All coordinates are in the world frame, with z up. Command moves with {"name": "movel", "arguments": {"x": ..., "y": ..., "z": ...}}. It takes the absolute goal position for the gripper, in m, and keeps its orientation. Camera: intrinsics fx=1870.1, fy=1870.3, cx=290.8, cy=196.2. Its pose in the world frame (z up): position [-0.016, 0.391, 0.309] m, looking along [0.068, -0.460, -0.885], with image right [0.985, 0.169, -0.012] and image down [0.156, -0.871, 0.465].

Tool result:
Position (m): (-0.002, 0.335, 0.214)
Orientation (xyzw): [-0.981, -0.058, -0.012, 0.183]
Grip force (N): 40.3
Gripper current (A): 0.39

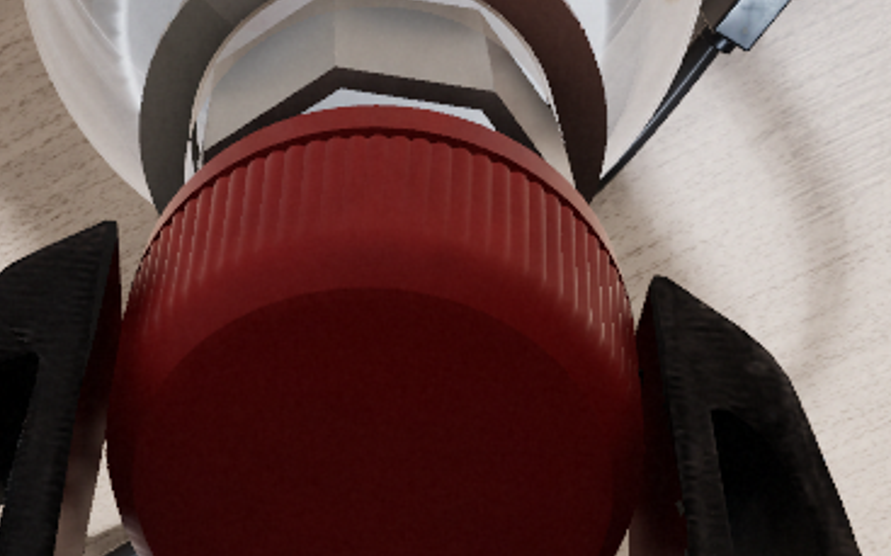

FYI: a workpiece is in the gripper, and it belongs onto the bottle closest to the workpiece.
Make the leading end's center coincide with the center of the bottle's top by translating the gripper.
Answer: {"name": "movel", "arguments": {"x": -0.002, "y": 0.338, "z": 0.210}}
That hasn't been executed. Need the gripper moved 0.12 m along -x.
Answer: {"name": "movel", "arguments": {"x": -0.122, "y": 0.335, "z": 0.214}}
